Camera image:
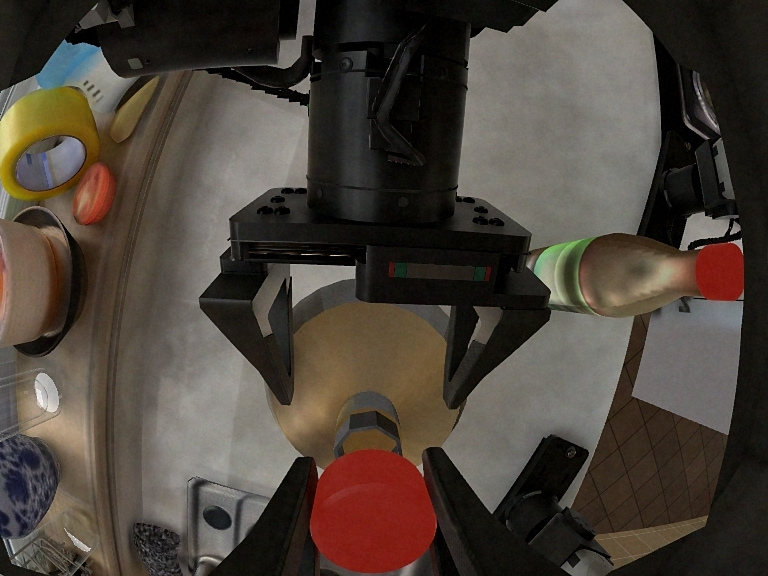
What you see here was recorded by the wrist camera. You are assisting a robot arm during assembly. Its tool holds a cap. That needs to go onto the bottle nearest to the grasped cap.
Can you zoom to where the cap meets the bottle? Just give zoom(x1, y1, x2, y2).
zoom(270, 360, 460, 550)
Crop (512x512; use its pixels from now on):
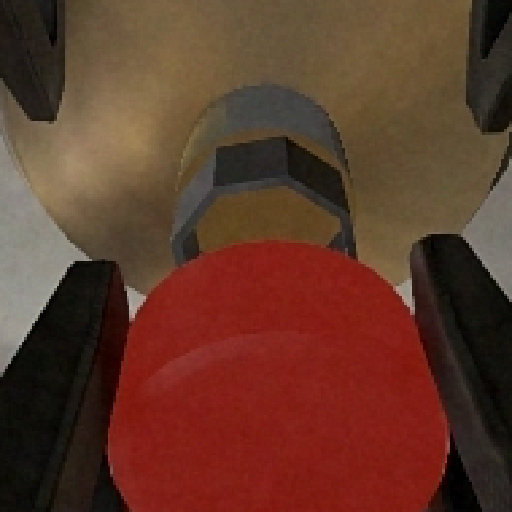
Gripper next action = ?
Shift the cap 2.5 mm farther from the camera. Then slide it straight on.
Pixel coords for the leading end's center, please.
[272, 358]
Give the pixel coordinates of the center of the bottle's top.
[266, 261]
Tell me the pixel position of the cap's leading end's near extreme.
[267, 233]
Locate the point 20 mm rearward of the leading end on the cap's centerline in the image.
[280, 469]
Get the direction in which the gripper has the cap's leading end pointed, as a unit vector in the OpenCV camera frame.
[-0.06, -0.01, 1.00]
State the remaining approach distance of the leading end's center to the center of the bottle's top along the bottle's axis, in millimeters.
29.3 mm
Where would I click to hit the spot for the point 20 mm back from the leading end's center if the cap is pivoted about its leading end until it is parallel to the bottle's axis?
[278, 468]
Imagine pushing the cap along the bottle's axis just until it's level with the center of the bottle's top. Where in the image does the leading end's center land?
[267, 245]
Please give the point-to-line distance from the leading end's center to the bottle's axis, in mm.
2.5 mm
